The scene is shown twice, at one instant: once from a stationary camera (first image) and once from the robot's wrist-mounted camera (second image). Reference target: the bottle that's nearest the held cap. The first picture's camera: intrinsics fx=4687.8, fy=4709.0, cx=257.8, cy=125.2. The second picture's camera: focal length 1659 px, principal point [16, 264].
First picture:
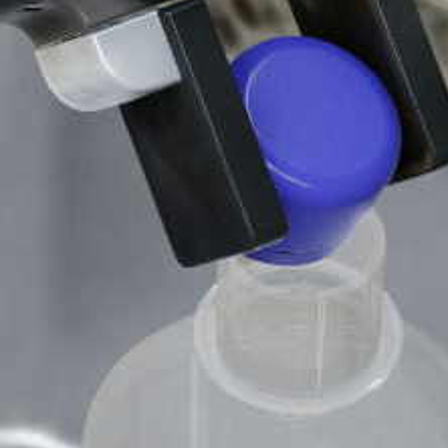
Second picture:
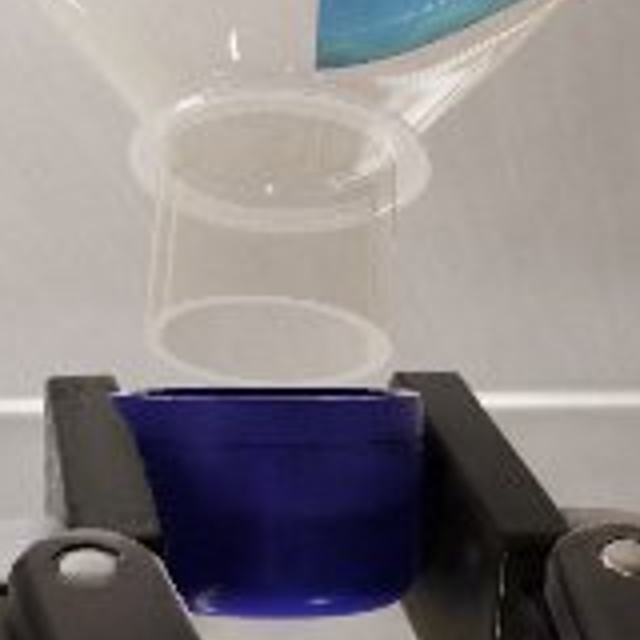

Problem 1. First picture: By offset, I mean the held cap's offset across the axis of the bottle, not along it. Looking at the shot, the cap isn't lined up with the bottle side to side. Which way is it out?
Left

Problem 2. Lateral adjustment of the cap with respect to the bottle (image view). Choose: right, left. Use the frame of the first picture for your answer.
Right

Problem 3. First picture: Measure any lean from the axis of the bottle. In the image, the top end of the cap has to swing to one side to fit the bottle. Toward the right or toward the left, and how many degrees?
Toward the left, 19.6°

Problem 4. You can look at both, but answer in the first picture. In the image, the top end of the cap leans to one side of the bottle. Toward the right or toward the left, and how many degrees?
Toward the right, 19.6°

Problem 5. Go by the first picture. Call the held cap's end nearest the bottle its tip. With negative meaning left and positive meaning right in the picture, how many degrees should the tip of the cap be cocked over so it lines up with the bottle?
19.6°

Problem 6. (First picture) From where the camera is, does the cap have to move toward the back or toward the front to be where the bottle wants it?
front

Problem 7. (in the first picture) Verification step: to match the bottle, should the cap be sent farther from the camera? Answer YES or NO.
NO

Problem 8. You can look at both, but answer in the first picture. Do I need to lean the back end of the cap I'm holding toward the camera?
No.

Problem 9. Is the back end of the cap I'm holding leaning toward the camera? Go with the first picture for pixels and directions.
Yes.

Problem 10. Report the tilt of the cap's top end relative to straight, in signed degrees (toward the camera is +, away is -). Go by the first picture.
+12.0°
